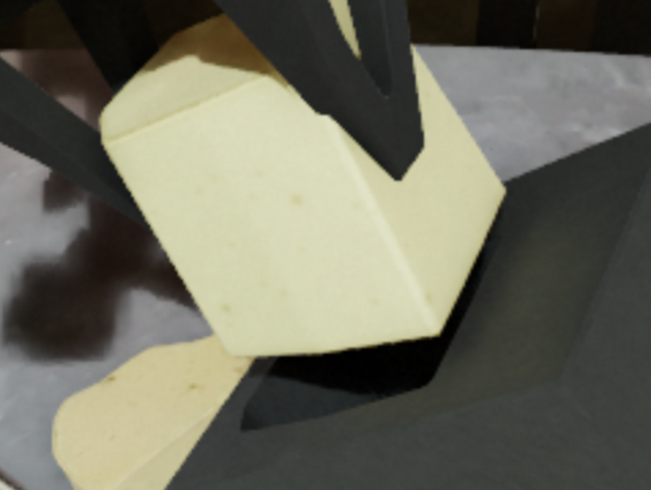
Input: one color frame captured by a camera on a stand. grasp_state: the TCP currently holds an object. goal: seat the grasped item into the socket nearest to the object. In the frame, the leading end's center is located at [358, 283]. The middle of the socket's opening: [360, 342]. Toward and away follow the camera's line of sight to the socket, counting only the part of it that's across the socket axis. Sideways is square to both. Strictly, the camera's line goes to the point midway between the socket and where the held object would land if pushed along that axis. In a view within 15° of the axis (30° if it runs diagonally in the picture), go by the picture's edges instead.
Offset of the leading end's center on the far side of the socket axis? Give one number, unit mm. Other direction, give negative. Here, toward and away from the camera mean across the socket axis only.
+3.5

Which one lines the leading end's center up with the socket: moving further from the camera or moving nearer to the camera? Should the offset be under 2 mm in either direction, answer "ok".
Nearer

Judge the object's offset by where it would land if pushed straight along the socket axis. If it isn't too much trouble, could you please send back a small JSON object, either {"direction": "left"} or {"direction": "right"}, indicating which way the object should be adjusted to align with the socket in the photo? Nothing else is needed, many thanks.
{"direction": "left"}

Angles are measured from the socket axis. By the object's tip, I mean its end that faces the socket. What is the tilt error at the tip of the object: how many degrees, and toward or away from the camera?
7.0° away from the camera

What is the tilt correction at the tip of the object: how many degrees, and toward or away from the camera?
7.0° toward the camera

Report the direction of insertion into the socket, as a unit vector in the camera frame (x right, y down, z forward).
[0.54, 0.71, 0.45]

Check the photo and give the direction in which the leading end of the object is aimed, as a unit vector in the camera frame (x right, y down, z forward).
[0.42, 0.72, 0.55]

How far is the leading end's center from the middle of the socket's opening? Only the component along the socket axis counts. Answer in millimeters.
9.5 mm

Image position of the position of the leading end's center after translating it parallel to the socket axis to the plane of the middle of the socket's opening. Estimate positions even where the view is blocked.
[384, 316]

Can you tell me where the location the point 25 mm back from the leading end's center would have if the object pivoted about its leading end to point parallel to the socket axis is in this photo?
[288, 193]
